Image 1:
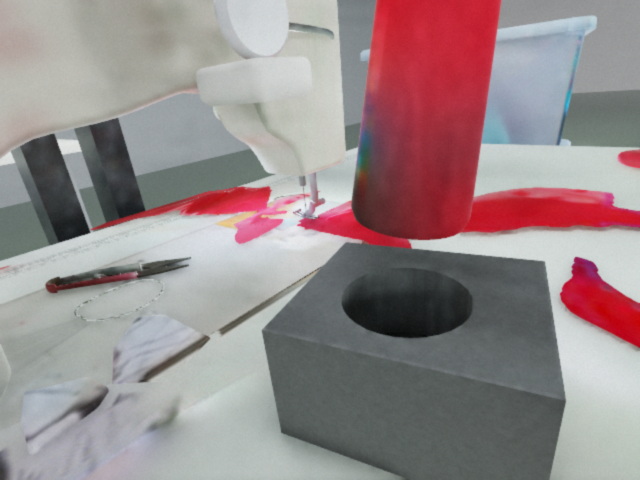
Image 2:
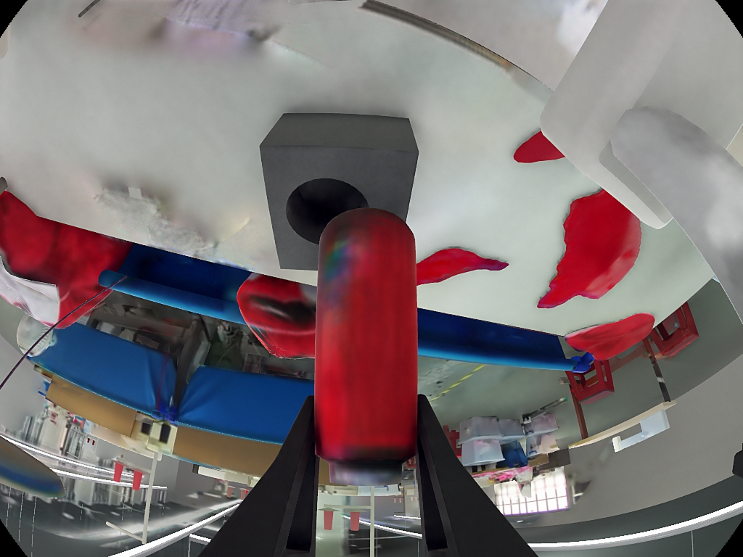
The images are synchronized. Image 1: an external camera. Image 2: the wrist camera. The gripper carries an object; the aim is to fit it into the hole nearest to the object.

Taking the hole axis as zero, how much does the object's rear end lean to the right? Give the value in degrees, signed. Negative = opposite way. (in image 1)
7

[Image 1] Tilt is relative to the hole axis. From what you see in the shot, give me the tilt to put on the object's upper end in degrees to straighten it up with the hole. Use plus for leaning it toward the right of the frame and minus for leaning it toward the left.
-7°

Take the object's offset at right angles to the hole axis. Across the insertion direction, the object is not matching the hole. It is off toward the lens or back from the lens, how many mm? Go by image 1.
Back from the lens, 23 mm.

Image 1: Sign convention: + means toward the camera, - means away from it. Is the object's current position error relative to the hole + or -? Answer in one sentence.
The error is -.

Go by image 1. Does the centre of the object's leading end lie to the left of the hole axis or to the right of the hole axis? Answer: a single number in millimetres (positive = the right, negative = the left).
1

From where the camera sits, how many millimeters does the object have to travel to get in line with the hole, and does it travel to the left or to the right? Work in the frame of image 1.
1 mm, to the left
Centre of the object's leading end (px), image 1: (407, 217)
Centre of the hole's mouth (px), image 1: (405, 297)
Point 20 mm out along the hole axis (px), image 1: (404, 249)
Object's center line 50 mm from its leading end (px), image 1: (425, 86)
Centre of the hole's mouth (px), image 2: (327, 214)
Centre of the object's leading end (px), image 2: (367, 239)
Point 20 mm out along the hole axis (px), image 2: (323, 238)
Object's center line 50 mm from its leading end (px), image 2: (366, 332)
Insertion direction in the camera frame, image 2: [0.00, -0.76, 0.65]
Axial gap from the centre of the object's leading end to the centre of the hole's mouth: 24 mm
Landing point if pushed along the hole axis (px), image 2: (368, 211)
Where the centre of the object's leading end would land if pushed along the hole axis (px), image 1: (408, 269)

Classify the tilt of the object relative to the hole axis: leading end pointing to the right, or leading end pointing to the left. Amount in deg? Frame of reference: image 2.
Left, 1°
